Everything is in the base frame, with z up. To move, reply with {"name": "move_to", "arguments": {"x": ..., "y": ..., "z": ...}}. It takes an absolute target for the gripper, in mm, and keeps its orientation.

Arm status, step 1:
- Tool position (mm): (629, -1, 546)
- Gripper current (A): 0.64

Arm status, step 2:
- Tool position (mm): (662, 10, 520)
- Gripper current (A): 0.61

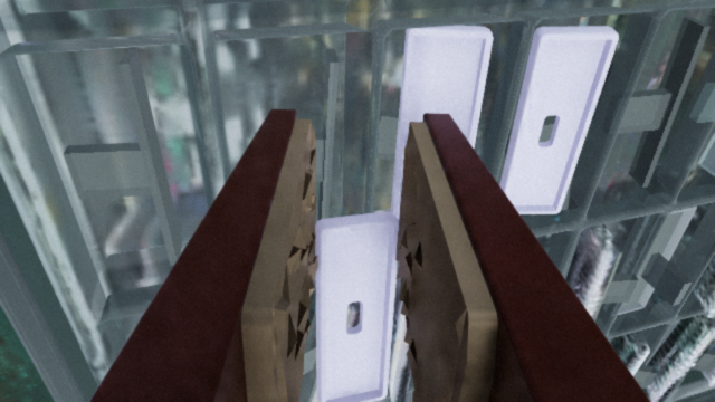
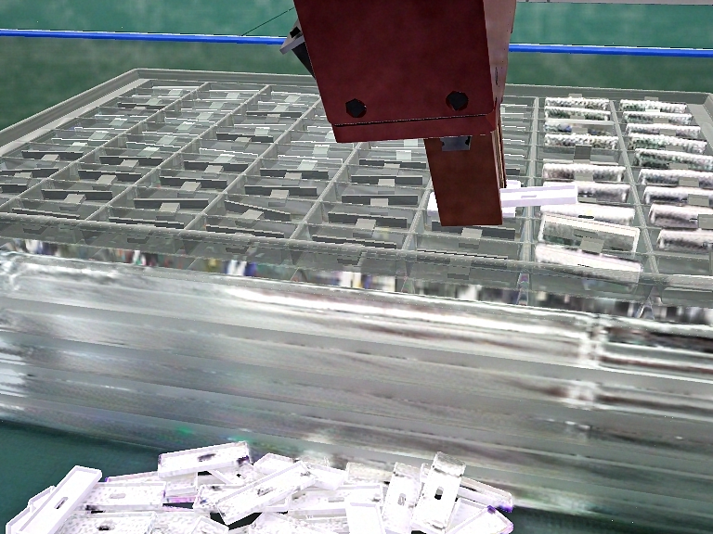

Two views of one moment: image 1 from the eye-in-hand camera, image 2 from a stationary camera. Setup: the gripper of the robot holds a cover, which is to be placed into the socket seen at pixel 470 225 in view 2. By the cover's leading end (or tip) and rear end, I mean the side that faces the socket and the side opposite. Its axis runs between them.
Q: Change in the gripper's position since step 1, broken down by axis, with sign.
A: (33, 11, -26)
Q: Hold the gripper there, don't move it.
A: {"name": "move_to", "arguments": {"x": 662, "y": 10, "z": 520}}
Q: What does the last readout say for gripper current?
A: 0.61 A
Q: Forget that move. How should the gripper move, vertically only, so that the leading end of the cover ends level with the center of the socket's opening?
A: {"name": "move_to", "arguments": {"x": 662, "y": 10, "z": 510}}
